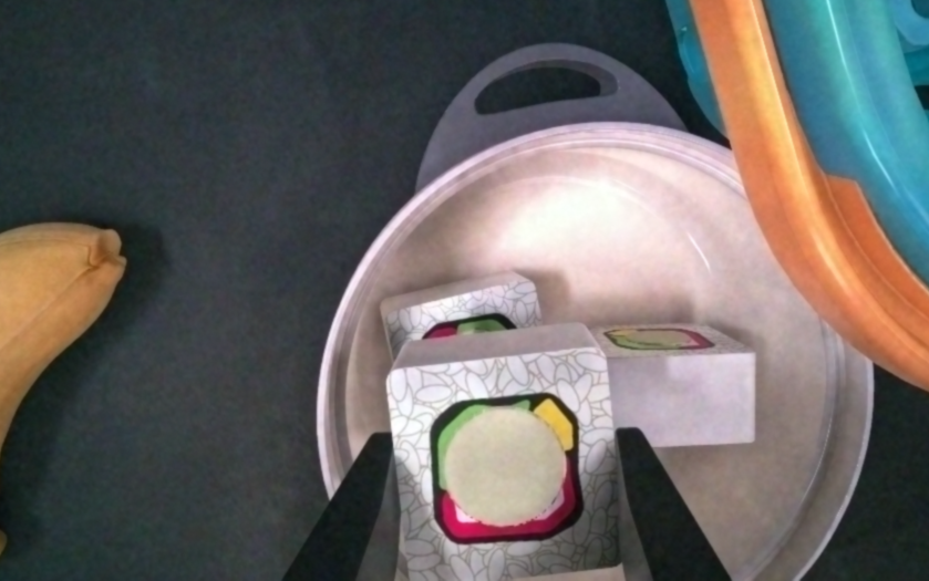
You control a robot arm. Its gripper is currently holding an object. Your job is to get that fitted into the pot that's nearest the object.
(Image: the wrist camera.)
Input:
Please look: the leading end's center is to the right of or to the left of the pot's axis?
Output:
left
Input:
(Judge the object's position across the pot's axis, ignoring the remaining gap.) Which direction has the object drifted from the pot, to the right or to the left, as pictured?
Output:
It has drifted to the left.
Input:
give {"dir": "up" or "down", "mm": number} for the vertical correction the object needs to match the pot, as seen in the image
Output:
{"dir": "up", "mm": 1.0}
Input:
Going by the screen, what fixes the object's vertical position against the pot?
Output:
Bring it higher
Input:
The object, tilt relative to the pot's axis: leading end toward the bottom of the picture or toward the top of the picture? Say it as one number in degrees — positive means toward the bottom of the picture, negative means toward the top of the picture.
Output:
1
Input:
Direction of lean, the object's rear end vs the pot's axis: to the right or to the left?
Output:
left
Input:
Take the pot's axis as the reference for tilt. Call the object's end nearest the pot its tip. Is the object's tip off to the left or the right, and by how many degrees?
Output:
The right, 7°
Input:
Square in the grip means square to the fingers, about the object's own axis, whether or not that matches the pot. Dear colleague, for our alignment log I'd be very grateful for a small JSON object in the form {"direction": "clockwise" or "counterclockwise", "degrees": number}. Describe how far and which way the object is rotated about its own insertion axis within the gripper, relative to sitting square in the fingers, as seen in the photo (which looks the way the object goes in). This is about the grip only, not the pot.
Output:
{"direction": "counterclockwise", "degrees": 4}
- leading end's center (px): (503, 425)
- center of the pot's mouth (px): (609, 410)
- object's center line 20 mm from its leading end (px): (506, 465)
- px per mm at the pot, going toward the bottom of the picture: 4.9
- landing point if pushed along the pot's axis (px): (501, 420)
